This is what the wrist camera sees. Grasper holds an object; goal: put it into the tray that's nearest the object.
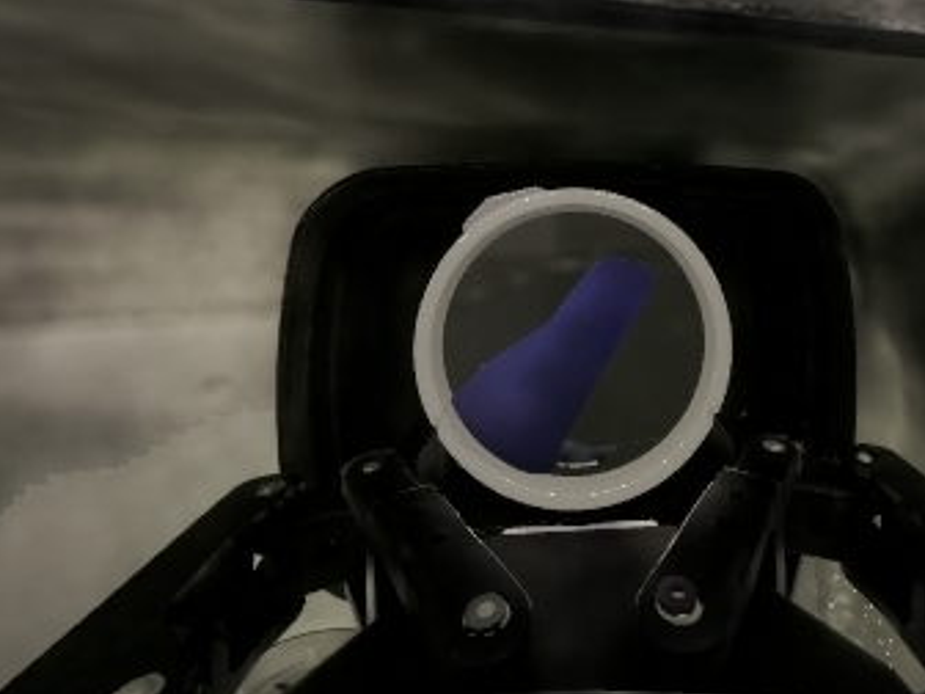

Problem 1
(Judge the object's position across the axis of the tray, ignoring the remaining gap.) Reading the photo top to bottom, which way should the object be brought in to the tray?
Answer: Toward the bottom
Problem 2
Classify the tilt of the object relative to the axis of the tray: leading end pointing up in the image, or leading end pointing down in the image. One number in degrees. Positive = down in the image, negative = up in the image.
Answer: -1
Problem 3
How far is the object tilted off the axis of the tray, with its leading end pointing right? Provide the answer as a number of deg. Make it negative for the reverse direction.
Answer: 11
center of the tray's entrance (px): (611, 360)
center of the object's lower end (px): (569, 347)
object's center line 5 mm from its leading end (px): (569, 351)
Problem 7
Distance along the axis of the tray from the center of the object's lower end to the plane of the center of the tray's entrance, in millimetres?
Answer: Unclear from this far: probably 24 to 43 mm. A closer look would help.
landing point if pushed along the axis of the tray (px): (553, 328)
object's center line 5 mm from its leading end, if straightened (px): (572, 350)
